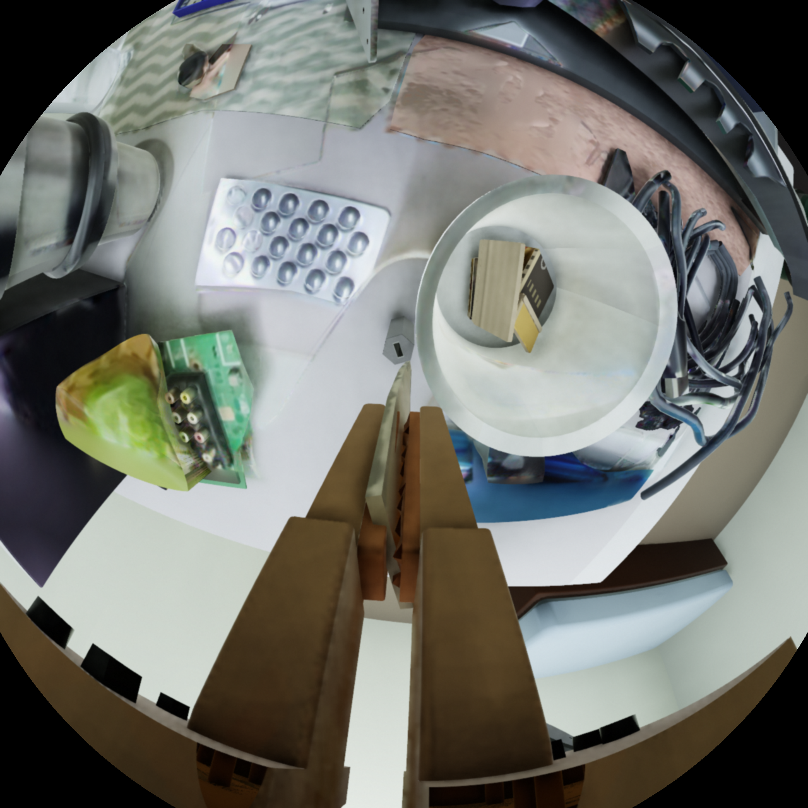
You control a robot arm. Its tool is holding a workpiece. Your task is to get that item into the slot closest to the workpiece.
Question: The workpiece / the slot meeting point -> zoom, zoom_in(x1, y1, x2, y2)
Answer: zoom_in(360, 320, 460, 420)
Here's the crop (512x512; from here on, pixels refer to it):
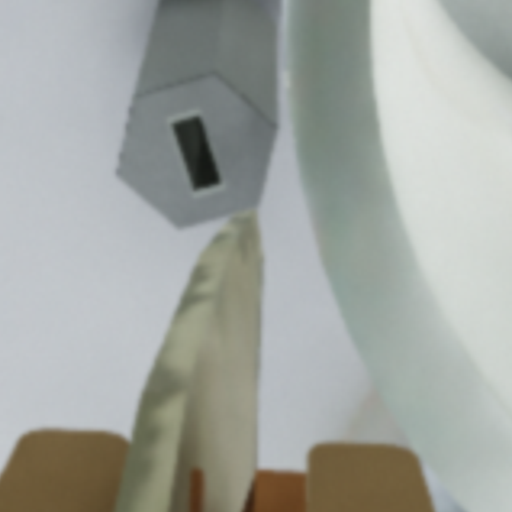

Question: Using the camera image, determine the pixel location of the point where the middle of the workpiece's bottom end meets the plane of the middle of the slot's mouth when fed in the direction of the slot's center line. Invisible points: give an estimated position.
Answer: (247, 186)

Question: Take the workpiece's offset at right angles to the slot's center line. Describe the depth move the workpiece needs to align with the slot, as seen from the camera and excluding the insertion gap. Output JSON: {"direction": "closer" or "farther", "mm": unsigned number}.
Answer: {"direction": "closer", "mm": 2.7}

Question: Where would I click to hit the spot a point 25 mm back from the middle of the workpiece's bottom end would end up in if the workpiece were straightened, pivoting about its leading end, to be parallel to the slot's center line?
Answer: (241, 345)

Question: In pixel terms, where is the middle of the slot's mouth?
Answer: (196, 153)

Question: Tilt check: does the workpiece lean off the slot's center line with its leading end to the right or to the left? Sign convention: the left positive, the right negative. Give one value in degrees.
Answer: -1

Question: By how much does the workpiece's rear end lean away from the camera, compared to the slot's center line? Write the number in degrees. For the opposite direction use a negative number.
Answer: -9

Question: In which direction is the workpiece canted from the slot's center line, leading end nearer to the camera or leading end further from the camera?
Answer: further

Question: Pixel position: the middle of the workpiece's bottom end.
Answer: (246, 217)

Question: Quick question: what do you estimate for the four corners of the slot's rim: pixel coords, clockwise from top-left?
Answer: (170, 123), (199, 115), (222, 183), (193, 191)

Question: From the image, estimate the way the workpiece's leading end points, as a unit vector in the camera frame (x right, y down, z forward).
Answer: [0.04, -0.33, 0.94]

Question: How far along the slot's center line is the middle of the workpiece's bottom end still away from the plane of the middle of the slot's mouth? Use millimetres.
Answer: 7.7 mm

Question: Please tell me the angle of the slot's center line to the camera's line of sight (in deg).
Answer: 19
